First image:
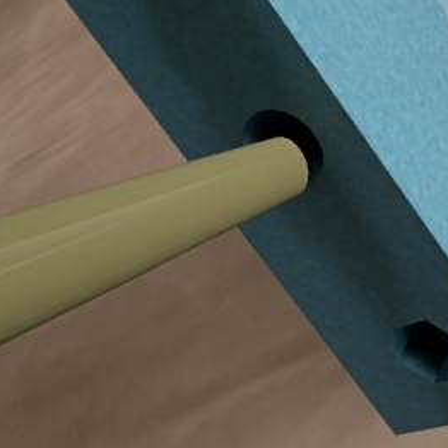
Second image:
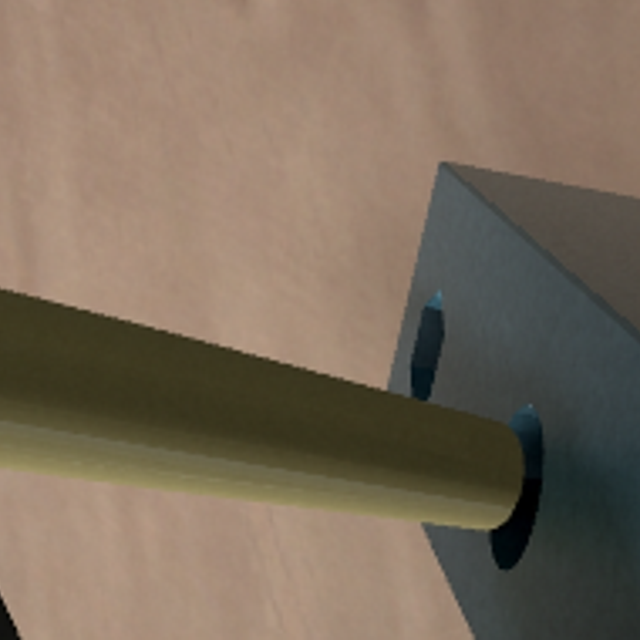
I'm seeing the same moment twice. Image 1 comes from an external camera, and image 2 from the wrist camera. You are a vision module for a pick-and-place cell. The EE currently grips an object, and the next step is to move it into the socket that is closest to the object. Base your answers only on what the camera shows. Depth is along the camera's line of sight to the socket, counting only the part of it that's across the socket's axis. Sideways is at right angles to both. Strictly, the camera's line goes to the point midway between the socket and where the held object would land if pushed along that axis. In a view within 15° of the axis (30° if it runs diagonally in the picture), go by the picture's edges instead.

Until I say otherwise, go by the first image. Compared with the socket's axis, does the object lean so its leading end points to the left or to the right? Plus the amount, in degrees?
20° right

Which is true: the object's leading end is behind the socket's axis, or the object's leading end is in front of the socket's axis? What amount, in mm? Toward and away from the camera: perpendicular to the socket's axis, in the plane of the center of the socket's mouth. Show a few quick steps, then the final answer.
The first image: leading end at [285, 166], socket at [282, 150]
The second image: leading end at [489, 475], socket at [515, 487]
Let g be the gap along the axis, d the offset away from the first image's camera, and s the offset to the right in the first image
s ≈ 1.9 mm
In the first image it looks 1.4 mm out along the axis: 0.69 g + 0.72 d - 0.01 s = 1.4
In the second image it looks -0.5 mm across the axis (down is positive): -1.0 d - 0.03 s = -0.5
Solving: g = 1.6 mm, d = 0.4 mm
Final answer: 0.4 mm behind

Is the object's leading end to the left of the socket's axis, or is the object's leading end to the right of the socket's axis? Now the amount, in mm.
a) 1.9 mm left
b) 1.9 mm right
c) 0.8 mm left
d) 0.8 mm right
b
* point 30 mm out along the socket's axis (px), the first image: [158, 284]
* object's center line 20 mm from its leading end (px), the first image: [171, 211]
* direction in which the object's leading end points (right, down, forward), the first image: [0.62, -0.24, 0.75]
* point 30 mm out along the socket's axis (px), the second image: [135, 412]
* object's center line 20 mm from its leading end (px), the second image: [267, 431]
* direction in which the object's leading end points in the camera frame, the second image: [0.92, 0.22, 0.31]
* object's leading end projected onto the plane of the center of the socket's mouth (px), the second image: [509, 479]
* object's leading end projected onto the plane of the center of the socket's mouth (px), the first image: [290, 160]

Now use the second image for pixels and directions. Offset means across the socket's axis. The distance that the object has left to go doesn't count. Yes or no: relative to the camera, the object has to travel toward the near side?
Yes

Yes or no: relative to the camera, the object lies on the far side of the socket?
Yes
